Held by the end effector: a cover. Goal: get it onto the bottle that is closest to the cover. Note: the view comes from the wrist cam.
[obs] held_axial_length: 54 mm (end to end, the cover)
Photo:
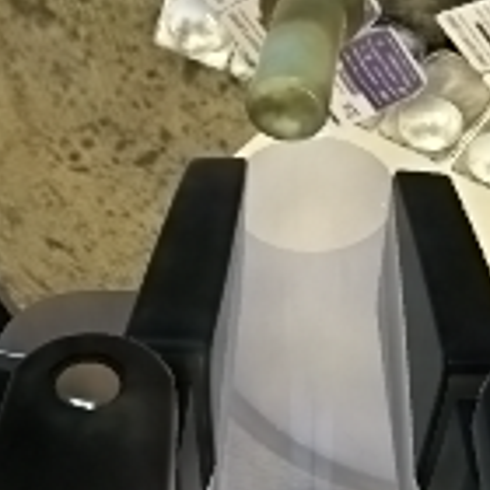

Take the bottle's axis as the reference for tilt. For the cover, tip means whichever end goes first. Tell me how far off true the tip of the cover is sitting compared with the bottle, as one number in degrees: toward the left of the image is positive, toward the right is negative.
8°
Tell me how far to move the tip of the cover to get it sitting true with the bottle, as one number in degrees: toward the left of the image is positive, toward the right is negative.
-8°
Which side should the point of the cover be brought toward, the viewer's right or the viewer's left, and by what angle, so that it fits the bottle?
The viewer's right, 8°
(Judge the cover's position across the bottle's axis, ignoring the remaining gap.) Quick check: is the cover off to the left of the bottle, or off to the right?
It's off to the right.
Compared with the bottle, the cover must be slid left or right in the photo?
Left
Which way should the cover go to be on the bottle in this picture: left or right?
left
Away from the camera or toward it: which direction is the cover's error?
Away from the camera.
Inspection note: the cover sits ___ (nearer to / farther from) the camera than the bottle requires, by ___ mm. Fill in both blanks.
Farther from, 1.1 mm
